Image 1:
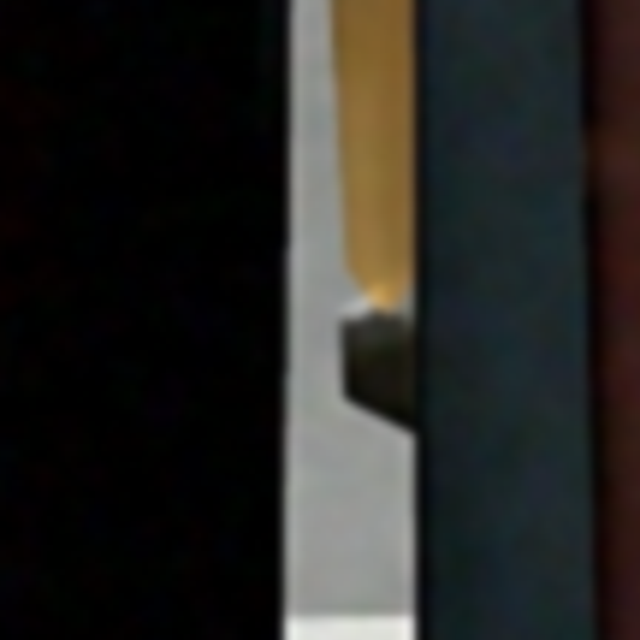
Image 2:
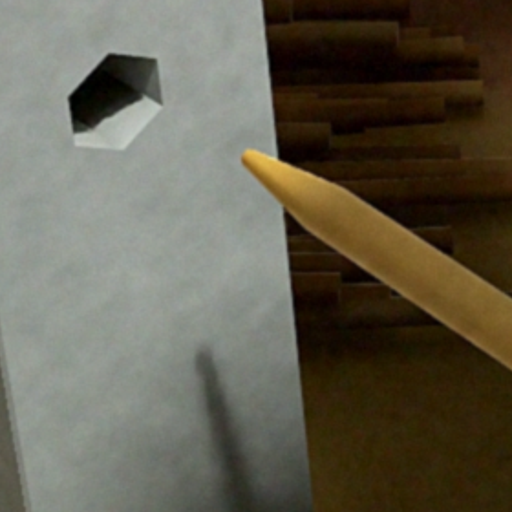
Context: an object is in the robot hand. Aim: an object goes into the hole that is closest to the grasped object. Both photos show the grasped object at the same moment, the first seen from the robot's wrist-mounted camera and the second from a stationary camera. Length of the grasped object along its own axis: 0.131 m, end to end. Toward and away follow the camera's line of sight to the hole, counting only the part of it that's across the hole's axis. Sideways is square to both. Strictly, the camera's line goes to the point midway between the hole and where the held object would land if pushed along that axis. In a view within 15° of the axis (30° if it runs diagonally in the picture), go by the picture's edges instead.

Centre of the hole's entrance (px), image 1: [423, 352]
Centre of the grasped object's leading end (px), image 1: [385, 297]
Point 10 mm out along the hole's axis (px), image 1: [428, 312]
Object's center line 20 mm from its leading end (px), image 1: [382, 172]
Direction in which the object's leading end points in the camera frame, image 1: [0.00, 0.48, 0.88]
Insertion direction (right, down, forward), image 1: [-0.02, 0.42, 0.91]
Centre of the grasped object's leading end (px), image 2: [248, 157]
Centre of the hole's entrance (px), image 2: [116, 101]
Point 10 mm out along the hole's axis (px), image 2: [188, 147]
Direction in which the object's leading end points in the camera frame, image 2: [-0.67, -0.38, 0.63]
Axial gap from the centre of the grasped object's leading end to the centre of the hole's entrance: 0.0148 m
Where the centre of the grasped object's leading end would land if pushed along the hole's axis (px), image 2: [138, 89]
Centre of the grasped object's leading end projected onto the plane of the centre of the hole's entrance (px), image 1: [380, 357]

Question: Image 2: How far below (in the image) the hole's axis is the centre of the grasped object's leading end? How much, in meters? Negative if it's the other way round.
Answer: -0.0018

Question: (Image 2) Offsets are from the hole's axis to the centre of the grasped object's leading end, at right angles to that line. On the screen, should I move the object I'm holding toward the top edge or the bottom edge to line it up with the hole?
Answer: bottom

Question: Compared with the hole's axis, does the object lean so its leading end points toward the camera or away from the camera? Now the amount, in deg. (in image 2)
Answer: 3.6° toward

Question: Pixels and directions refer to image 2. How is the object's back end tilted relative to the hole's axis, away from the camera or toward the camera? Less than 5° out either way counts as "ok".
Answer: ok

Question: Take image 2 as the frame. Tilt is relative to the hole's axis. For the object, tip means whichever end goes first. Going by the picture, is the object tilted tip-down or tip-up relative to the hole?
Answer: tip-up

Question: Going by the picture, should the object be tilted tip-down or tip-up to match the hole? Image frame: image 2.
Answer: tip-down

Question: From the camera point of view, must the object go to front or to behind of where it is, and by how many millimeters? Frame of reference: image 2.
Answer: To front, 1.3 mm

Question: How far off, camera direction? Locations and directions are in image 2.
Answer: 1.3 mm too far from the camera.
